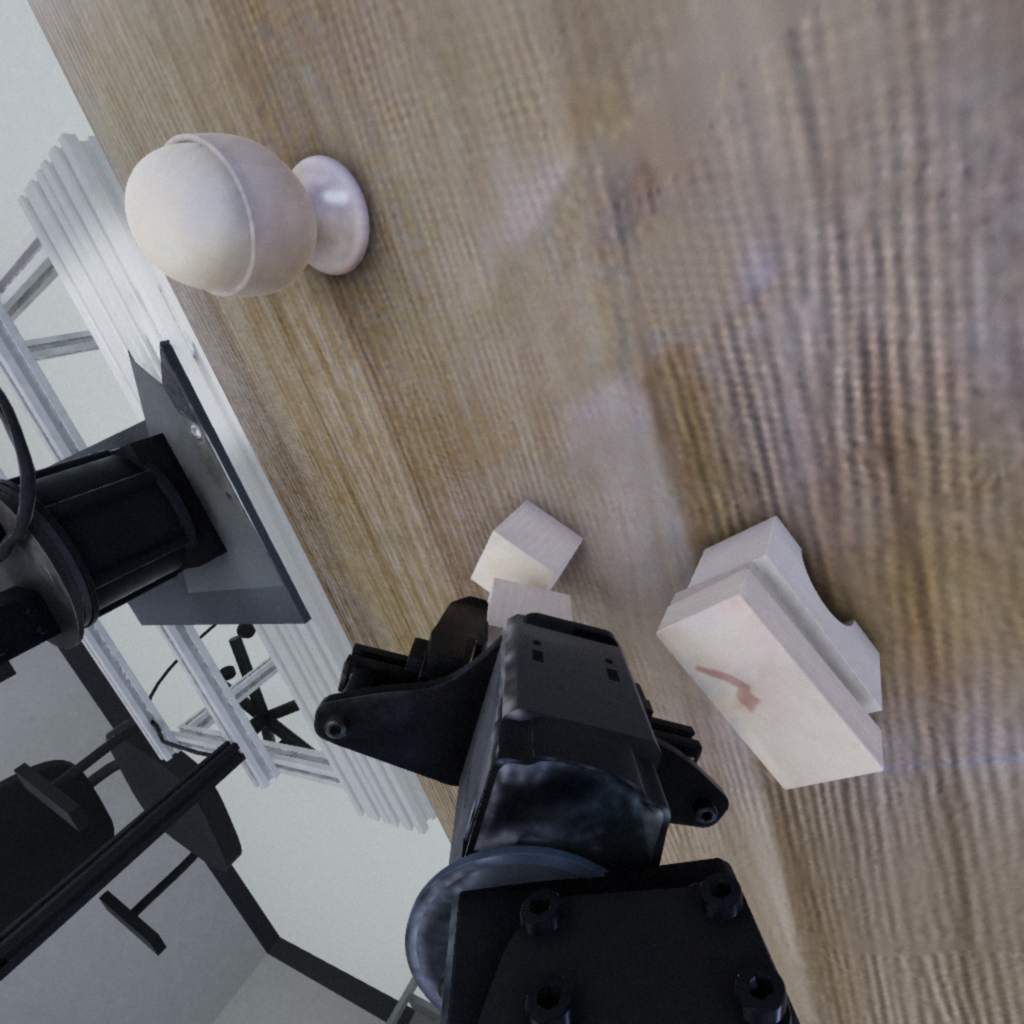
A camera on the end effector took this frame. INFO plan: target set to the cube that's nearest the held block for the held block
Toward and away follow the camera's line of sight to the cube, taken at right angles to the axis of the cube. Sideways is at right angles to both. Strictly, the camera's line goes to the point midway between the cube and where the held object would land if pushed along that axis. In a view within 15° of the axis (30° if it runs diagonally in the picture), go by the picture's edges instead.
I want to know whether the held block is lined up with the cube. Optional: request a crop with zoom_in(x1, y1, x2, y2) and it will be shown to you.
zoom_in(400, 410, 650, 660)
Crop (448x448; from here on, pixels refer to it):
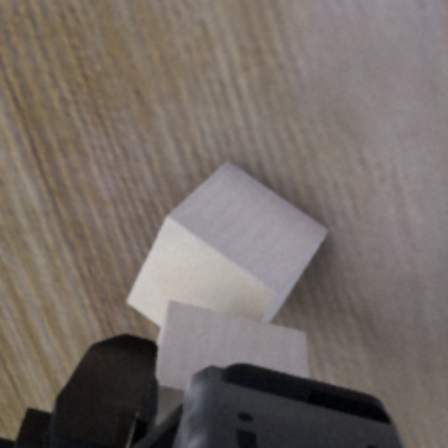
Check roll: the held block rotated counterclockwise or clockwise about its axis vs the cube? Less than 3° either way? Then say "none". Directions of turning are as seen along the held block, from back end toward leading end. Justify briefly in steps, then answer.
Across its leading end, its midline runs from (153, 354) to (287, 385)
Matched to the cube, that would run from (157, 343) to (282, 395)
So it's rolled about 11° counterclockwise
Answer: Counterclockwise
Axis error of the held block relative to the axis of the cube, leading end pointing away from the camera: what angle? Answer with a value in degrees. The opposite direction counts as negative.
16
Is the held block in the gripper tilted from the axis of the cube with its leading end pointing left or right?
Left
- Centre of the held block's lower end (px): (220, 369)
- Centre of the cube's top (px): (197, 298)
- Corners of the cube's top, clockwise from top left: (166, 214), (278, 294), (226, 378), (123, 302)
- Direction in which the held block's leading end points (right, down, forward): [0.06, -0.44, 0.90]
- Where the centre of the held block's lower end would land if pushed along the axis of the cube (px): (251, 331)
